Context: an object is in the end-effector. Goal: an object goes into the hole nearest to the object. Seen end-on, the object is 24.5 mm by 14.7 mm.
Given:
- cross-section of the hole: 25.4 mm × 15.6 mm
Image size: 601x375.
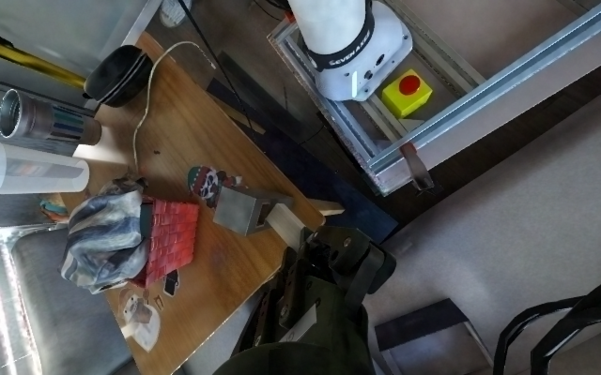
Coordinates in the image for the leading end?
(274, 211)

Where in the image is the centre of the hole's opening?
(263, 214)

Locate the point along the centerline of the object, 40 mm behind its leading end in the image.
(296, 235)

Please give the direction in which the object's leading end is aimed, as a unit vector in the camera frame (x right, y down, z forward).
[-0.67, -0.60, 0.43]

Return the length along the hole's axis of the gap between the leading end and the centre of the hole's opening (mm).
6.2 mm

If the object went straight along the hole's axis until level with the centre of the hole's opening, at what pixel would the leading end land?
(270, 209)

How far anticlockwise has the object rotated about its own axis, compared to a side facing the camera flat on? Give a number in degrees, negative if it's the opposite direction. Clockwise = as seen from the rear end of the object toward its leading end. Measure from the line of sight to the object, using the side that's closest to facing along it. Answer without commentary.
25

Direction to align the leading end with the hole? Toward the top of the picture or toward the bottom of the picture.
Down

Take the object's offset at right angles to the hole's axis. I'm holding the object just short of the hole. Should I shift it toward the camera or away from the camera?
I should shift it toward the camera.

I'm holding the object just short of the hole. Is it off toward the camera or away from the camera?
It's off away from the camera.

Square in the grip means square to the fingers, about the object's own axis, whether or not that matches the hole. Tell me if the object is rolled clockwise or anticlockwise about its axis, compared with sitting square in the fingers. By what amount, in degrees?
Anticlockwise, 1°

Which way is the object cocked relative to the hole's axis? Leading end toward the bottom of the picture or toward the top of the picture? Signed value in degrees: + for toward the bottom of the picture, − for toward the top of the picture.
-23
